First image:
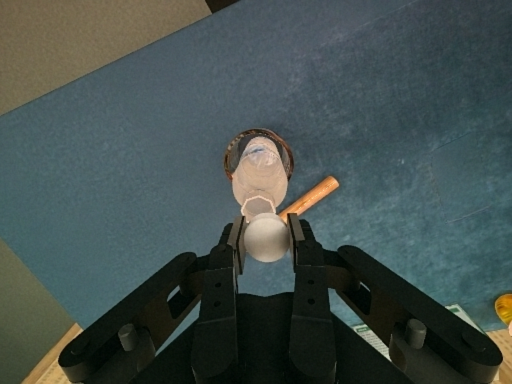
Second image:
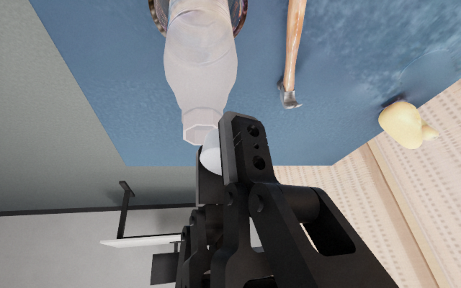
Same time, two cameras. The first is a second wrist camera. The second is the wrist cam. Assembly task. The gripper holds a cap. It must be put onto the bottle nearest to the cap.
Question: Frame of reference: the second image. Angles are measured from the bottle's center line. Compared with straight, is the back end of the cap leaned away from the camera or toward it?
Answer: Toward the camera
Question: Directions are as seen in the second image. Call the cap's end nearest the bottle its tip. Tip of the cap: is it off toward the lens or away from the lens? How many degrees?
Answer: Away from the lens, 6.0°
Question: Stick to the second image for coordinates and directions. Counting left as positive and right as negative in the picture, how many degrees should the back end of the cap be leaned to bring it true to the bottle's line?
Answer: -13.7°
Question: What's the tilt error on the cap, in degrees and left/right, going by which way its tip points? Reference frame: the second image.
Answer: 13.7° right
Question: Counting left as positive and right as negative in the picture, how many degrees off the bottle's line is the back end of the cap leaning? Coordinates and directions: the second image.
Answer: 13.7°
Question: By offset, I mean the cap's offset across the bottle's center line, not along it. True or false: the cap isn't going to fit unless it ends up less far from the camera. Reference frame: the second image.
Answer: True
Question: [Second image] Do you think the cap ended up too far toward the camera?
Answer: No
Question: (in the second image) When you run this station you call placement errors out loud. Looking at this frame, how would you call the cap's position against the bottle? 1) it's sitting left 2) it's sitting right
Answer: 2
